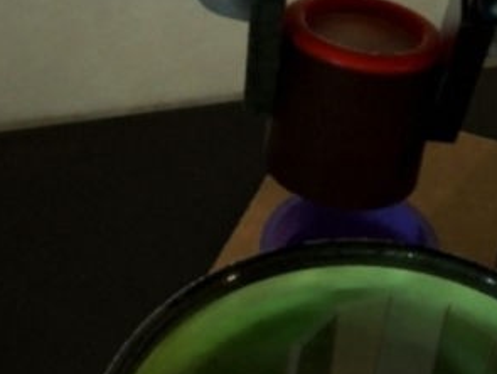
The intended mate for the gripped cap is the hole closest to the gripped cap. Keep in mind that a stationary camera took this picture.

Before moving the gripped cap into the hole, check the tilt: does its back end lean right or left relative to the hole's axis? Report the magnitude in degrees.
right, 4 degrees
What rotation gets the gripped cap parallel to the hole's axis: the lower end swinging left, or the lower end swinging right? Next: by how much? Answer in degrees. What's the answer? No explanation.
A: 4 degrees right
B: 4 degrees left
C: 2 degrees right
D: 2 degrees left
A
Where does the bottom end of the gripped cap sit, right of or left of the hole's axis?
left
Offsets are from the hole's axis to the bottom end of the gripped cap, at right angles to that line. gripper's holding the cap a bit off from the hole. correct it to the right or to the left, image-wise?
to the right
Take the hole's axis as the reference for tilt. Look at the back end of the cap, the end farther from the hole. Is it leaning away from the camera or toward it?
Away
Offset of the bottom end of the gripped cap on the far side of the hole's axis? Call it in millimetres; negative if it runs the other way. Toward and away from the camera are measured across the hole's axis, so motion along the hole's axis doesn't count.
-5.8
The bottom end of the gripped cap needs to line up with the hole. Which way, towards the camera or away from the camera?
away
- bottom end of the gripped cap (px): (341, 166)
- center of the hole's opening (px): (350, 245)
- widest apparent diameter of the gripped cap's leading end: 156 px
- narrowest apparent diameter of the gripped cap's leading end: 82 px
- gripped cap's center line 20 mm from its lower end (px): (354, 93)
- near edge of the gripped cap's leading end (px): (336, 209)
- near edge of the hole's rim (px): (344, 306)
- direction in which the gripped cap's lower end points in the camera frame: [-0.17, 0.79, 0.59]
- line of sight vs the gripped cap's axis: 59 degrees
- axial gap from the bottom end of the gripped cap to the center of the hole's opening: 33.4 mm
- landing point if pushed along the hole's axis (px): (331, 259)
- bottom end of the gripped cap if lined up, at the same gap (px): (361, 152)
